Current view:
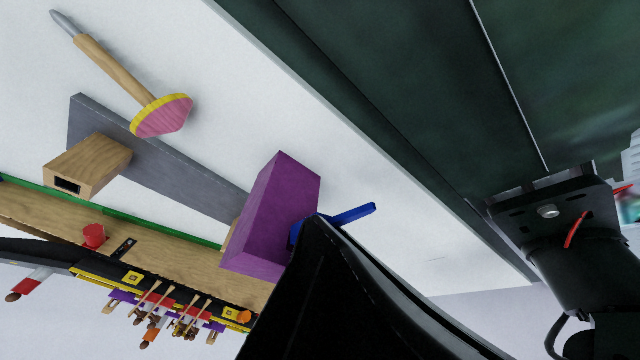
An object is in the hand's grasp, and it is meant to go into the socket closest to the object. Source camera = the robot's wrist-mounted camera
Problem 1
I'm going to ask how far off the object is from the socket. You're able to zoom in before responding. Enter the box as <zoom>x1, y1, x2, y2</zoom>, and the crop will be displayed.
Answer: <zoom>260, 180, 370, 290</zoom>
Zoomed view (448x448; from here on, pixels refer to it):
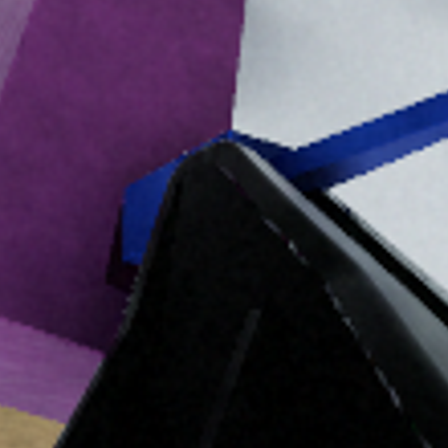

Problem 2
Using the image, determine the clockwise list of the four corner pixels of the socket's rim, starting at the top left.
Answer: (121, 199), (197, 234), (186, 316), (103, 283)

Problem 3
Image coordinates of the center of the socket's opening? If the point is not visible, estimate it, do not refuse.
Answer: (153, 257)

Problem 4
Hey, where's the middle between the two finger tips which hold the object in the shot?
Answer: (298, 146)

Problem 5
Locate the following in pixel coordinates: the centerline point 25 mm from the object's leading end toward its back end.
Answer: (260, 182)

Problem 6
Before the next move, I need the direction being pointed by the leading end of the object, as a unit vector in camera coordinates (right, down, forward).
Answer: [-0.65, 0.46, 0.61]

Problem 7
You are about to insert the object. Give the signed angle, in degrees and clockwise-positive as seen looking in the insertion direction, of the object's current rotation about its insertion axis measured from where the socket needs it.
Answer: -12.1°

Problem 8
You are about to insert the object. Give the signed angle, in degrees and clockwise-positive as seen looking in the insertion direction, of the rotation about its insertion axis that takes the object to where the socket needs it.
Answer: +12.1°

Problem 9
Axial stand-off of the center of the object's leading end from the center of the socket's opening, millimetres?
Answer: 3.9 mm

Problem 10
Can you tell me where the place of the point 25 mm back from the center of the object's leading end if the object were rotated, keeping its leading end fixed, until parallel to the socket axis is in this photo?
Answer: (259, 178)

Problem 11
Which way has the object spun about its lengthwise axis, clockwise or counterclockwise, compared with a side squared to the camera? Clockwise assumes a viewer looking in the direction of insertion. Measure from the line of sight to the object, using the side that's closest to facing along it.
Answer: clockwise

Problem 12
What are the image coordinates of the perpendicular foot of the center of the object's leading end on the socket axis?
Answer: (167, 250)

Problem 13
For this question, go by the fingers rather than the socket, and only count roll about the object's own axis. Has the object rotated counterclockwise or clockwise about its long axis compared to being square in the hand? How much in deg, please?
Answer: 11.4 degrees counterclockwise

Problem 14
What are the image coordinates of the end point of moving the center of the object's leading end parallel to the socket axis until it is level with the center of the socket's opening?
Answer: (144, 237)

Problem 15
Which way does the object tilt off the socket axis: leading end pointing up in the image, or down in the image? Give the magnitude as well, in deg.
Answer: 1.1 degrees up
